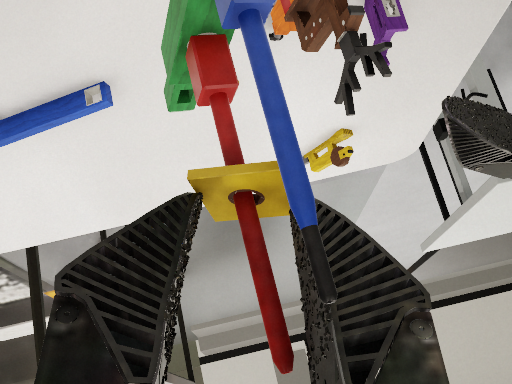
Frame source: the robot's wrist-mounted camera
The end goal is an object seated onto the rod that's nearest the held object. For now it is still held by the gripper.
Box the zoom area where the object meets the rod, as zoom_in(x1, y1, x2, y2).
zoom_in(170, 50, 350, 230)
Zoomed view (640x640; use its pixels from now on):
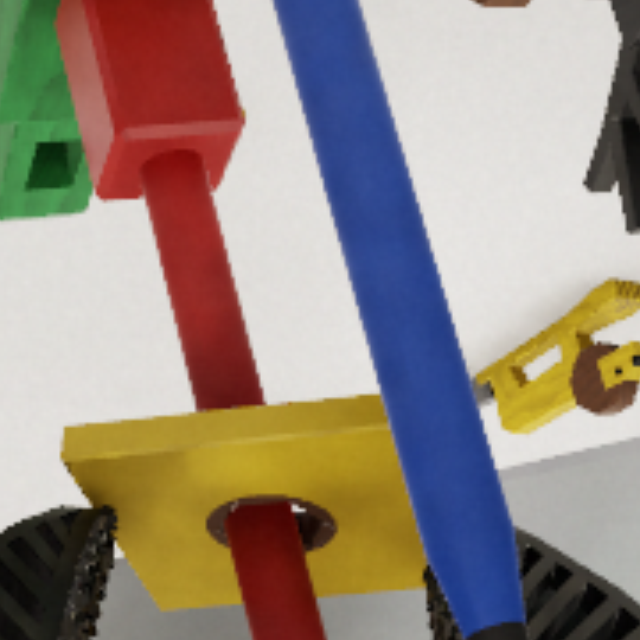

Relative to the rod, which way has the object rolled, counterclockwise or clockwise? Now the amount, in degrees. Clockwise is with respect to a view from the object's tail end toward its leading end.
counterclockwise, 26.7 deg

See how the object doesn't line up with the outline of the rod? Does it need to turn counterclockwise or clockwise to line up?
clockwise

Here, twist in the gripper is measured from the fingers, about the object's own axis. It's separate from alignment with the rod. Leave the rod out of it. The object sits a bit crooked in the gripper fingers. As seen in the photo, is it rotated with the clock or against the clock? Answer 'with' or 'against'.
against

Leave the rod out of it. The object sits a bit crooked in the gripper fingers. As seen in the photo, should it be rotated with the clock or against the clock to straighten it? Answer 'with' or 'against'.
with

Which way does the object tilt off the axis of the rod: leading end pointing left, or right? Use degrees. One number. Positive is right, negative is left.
14.1

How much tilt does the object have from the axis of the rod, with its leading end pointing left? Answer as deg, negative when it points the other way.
-14.1

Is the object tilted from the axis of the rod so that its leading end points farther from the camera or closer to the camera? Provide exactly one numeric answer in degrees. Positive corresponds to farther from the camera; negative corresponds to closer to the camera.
10.7

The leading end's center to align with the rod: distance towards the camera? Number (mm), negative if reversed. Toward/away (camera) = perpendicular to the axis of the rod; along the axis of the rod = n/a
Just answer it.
0.5

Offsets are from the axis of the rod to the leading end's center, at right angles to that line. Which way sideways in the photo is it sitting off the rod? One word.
right

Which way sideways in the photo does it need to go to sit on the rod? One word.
left

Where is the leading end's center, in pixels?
(272, 491)

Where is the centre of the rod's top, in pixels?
(171, 167)

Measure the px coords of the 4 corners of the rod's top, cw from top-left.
(116, 135), (251, 125), (222, 196), (94, 207)

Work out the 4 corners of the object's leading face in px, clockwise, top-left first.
(61, 424), (404, 387), (463, 552), (161, 579)

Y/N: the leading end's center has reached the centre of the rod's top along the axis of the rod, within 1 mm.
no

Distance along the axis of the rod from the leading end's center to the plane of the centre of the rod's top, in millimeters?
32.0 mm

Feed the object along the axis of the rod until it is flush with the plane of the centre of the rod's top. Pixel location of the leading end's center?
(189, 165)
